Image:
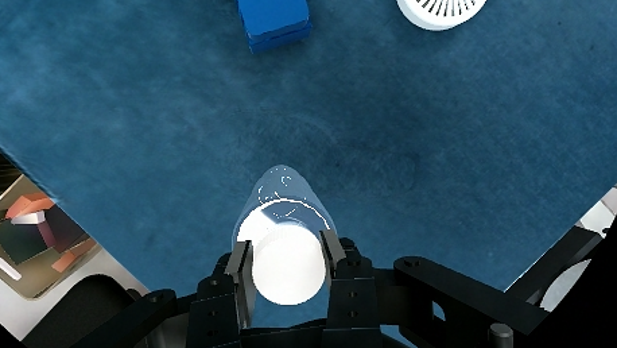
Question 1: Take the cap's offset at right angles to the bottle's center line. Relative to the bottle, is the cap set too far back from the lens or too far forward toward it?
Too far forward toward the lens, 3 mm.
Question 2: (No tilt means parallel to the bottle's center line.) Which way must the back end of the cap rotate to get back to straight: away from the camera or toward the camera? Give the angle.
Toward the camera, 7°
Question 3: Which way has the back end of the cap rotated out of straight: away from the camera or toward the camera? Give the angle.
Away from the camera, 7°
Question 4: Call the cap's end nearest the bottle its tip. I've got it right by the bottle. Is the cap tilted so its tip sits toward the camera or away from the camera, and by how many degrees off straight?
Tip toward the camera, 7°
